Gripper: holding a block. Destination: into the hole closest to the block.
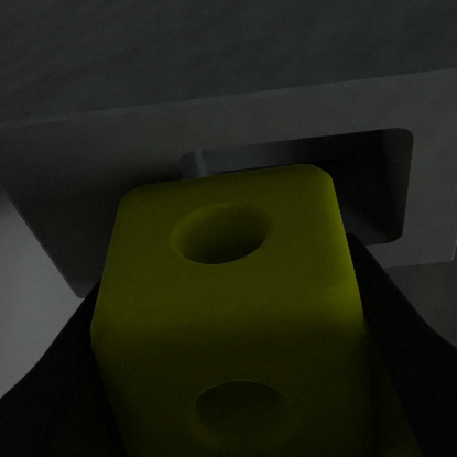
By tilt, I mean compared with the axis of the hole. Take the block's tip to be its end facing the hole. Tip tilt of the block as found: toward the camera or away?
As found, the tip is tilted 24° away from the camera.
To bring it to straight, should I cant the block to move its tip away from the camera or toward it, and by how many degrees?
Tip toward the camera, 24°
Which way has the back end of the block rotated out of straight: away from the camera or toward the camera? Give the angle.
Toward the camera, 24°
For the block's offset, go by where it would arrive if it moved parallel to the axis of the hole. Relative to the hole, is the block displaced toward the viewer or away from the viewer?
Away from the viewer
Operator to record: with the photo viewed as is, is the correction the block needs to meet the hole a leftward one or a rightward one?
Rightward
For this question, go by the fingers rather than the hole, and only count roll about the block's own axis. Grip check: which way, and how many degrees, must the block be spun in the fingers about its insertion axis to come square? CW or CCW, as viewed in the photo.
CW 2°
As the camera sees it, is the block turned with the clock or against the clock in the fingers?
against
